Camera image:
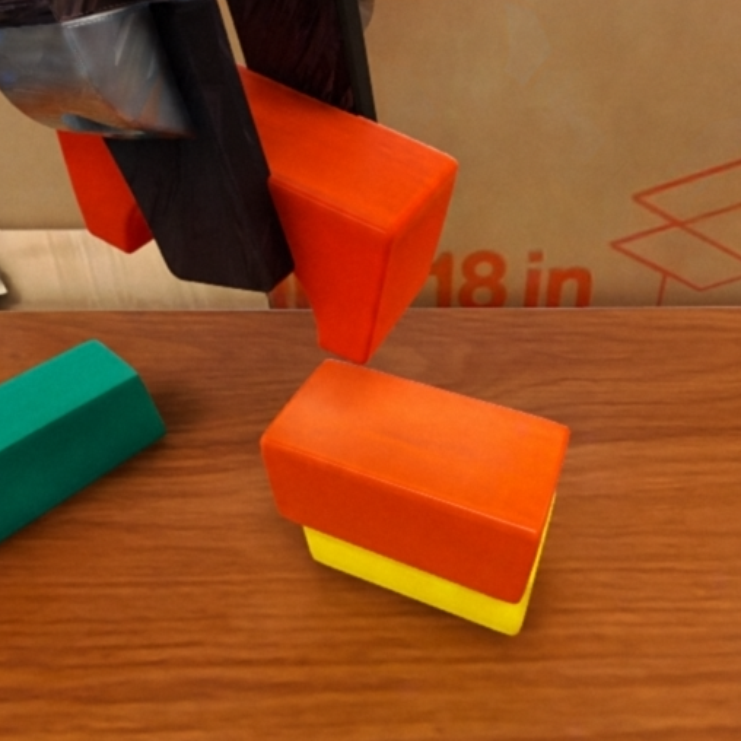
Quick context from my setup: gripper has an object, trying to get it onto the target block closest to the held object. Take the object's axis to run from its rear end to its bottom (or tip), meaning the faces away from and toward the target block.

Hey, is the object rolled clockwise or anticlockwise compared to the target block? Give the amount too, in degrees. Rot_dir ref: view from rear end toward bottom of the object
0 degrees
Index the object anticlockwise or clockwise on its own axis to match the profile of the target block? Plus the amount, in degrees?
0 degrees
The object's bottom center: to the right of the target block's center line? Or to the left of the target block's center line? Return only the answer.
Left
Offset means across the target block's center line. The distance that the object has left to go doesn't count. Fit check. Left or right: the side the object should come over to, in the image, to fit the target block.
Right
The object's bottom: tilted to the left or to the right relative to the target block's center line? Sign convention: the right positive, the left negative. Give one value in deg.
-11
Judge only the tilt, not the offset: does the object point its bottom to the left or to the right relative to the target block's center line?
Left
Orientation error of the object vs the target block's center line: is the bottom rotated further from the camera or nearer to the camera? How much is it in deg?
Further, 9 degrees
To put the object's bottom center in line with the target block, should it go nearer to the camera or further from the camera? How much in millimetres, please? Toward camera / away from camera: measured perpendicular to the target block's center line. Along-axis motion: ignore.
Nearer, 27 mm
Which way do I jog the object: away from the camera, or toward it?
toward
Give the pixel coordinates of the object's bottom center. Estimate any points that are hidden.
[266, 261]
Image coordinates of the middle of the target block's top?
[417, 431]
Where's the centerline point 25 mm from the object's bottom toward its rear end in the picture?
[267, 143]
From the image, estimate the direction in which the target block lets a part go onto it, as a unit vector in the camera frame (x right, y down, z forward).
[-0.01, 0.74, 0.67]
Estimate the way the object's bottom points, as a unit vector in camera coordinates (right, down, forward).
[-0.23, 0.64, 0.73]
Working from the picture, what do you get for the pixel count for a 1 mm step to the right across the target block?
4.8
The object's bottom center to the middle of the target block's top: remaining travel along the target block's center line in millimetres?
28 mm
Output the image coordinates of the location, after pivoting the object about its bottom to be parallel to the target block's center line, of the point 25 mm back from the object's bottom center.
[236, 133]
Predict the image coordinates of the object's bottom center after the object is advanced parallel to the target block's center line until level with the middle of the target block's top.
[290, 364]
